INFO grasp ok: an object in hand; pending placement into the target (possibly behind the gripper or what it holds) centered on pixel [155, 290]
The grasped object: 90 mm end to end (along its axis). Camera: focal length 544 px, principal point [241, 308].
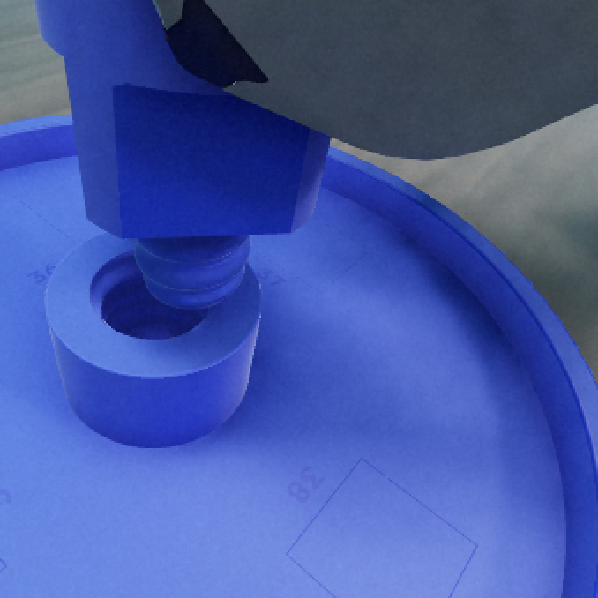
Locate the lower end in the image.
[189, 282]

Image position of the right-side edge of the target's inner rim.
[218, 292]

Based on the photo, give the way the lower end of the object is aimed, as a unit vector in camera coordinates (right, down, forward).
[-0.09, 0.69, 0.72]

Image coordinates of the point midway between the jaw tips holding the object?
[133, 3]

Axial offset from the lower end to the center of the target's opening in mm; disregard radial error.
1.7 mm

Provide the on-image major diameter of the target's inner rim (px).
129

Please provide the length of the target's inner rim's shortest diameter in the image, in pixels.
90

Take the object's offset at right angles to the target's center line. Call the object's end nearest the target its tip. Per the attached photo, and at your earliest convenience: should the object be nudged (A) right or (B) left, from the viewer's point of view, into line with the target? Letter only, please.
B

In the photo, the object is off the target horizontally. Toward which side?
The right side

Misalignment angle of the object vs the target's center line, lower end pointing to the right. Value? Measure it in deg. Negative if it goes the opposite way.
+0.5

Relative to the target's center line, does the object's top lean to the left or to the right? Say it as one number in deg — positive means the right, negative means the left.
-0.5

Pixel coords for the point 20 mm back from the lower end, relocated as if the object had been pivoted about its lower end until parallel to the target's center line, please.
[193, 201]

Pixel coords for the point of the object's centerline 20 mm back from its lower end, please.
[192, 200]

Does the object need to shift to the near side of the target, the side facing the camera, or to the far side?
near

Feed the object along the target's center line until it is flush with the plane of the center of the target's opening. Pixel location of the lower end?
[189, 288]
